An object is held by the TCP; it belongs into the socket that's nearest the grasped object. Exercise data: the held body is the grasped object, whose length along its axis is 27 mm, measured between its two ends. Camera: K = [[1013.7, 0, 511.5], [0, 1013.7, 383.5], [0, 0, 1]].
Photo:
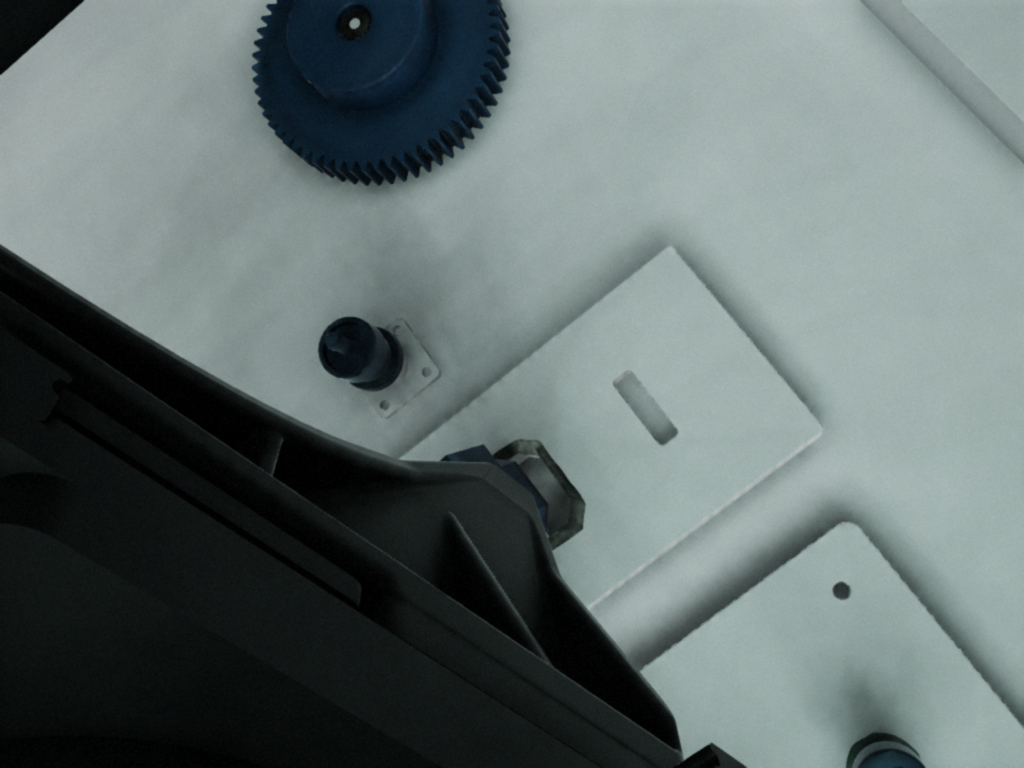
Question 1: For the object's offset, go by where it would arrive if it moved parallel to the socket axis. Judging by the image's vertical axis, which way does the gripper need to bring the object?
Up
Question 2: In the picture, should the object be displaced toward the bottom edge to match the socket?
No
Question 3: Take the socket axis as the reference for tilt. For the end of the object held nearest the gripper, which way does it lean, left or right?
left
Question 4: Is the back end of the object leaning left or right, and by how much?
Left, 9°
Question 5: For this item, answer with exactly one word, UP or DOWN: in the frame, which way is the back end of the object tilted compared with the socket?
DOWN
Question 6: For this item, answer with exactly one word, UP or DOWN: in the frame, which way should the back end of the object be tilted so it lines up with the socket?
UP
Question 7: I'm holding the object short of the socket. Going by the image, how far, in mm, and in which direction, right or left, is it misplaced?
3.0 mm, left
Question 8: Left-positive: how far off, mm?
3.0 mm
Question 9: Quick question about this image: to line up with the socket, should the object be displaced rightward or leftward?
It should be displaced rightward.
